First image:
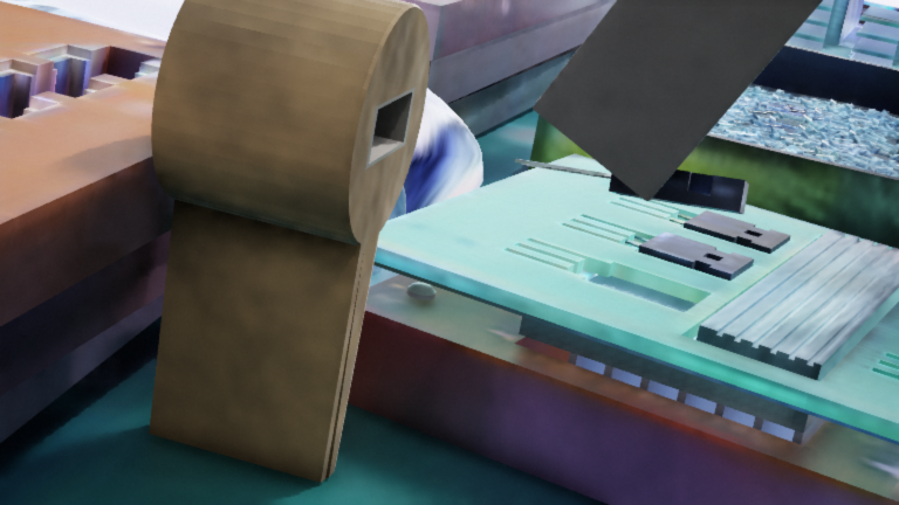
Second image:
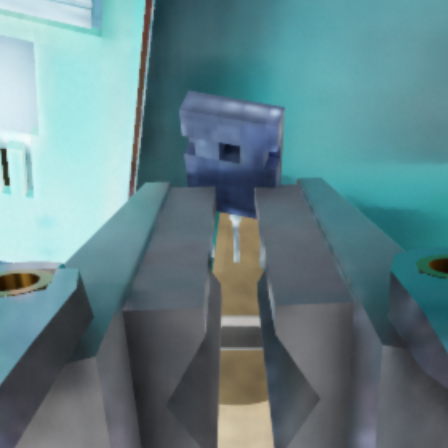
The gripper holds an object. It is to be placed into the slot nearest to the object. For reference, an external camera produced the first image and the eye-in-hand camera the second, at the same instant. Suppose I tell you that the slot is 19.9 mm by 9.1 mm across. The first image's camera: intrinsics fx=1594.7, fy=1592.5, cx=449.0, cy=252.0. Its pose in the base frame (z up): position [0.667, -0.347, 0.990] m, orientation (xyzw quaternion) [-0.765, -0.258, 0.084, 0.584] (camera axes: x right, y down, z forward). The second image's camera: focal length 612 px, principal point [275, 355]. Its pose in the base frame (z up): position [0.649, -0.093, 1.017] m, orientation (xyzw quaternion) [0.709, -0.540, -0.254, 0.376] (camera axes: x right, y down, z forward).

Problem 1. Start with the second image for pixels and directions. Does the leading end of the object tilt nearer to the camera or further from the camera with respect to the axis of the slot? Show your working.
If it were straight, the object would be seen about 45° from end-on
It's seen about 40° from end-on
Its rear end leans 45 - 40 = 5° nearer to the camera, so its leading end points further from the camera
Answer: Further
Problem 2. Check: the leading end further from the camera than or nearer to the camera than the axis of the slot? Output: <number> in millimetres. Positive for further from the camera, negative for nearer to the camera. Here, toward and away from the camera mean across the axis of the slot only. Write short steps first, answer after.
The second image: leading end at [236, 261], slot at [237, 332]
The first image: leading end at [521, 162], slot at [391, 126]
Let g be the gap along the axis, d the offset away from the second image's camera, and s the offset to the right in the second image
s ≈ 0.3 mm
In the second image it looks 14.7 mm out along the axis: 0.62 g + 0.79 d = 14.7
In the first image it looks 22.1 mm out along the axis: 0.97 g + 0.06 d - 0.24 s = 22.1
Solving: g = 22.8 mm, d = 0.7 mm
Answer: 0.7
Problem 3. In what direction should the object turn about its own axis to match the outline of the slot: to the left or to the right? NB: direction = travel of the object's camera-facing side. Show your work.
Across its leading end, its midline runs from [209, 256] to [264, 266]
Matched to the slot, that would run from [208, 261] to [265, 261]
So it's rolled about 14° to the left
Answer: Right
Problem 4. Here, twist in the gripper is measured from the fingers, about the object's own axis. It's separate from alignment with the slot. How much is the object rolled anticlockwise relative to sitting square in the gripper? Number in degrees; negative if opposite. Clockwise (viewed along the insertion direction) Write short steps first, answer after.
Across its leading end, its midline runs from [209, 256] to [264, 266]
Square in the fingers, that would run from [208, 262] to [265, 260]
So it's rolled about 16° clockwise
Answer: -16
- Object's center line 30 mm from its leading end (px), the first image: [703, 190]
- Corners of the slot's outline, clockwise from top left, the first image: [378, 109], [412, 91], [403, 142], [369, 163]
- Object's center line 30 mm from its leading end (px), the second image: [233, 143]
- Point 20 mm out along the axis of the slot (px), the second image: [235, 273]
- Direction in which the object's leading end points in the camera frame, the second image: [-0.03, 0.53, 0.85]
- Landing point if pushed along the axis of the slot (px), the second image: [238, 329]
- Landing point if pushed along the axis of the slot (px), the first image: [390, 131]
